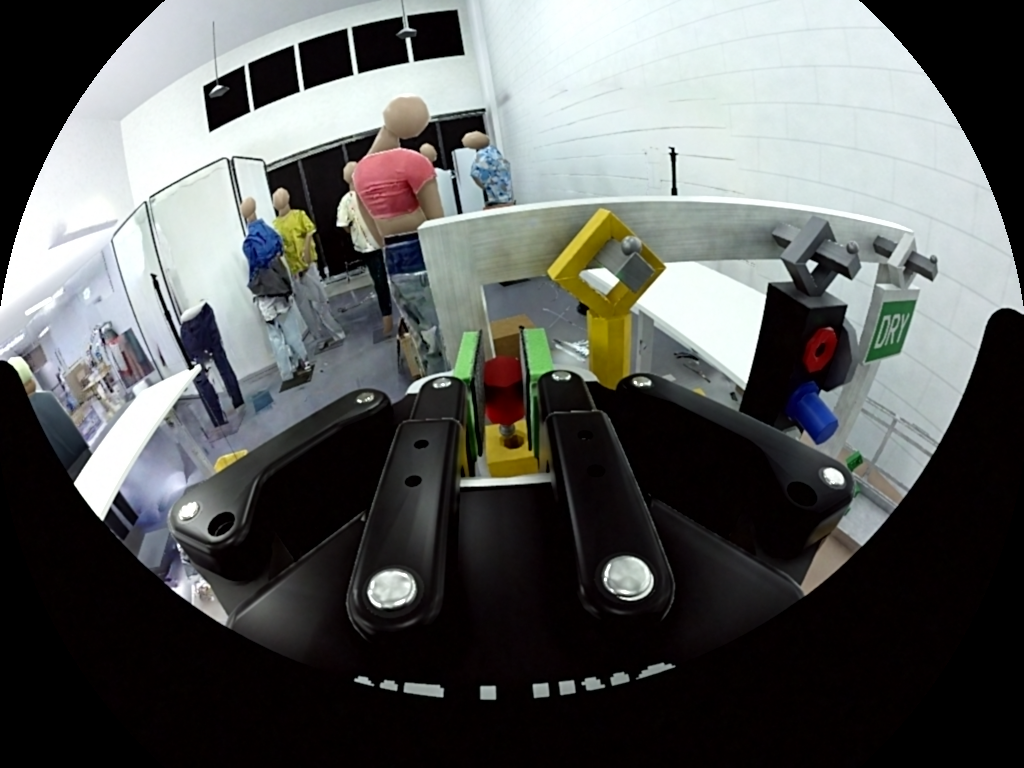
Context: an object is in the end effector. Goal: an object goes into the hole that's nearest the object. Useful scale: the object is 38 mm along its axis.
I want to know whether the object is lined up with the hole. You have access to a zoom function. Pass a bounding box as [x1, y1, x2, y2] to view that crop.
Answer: [440, 350, 560, 470]
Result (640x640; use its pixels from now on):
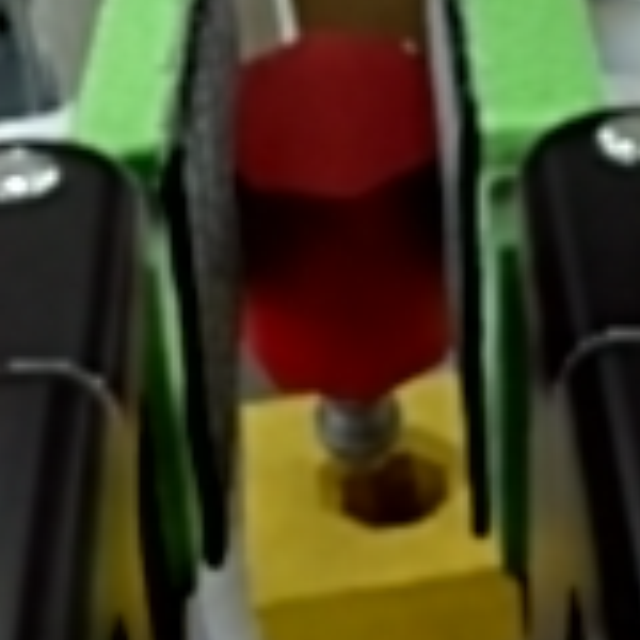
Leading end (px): (362, 457)
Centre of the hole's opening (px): (390, 477)
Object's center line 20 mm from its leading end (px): (347, 291)
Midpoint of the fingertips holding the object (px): (328, 59)
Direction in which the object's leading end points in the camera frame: [0.05, 0.71, 0.71]
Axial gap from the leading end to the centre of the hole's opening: 2.8 mm
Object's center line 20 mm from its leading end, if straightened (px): (323, 258)
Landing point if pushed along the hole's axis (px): (366, 482)
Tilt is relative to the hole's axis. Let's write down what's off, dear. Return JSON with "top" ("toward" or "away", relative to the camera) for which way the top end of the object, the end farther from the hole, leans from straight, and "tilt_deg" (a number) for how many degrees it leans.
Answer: {"top": "toward", "tilt_deg": 11}
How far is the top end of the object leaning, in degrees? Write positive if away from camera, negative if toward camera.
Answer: -11°
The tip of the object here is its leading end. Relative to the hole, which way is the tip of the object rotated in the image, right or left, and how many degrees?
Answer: Left, 4 degrees
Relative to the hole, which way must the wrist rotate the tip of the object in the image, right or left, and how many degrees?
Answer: Right, 4 degrees
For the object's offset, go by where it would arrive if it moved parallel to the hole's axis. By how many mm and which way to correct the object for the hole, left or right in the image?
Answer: 2.0 mm right
